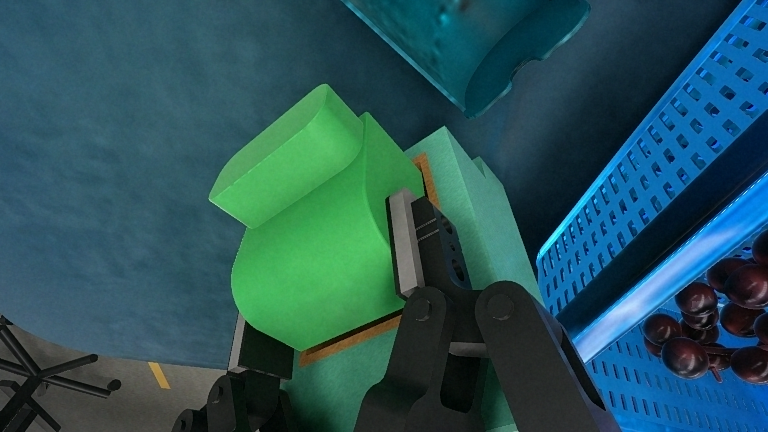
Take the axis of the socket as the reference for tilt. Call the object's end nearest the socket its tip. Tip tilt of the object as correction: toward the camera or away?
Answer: As correction, the tip should be tilted 5° away from the camera.
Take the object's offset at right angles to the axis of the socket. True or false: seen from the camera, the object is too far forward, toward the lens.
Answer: True
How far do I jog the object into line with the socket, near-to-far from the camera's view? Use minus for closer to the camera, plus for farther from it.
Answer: +5.4 mm
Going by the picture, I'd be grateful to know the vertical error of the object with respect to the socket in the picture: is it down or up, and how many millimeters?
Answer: Down, 1.5 mm
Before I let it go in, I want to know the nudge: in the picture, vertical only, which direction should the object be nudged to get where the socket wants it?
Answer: Up
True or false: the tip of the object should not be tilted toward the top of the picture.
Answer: False
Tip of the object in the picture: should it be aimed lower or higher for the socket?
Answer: higher
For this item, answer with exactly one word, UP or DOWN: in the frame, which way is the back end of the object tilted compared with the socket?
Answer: UP
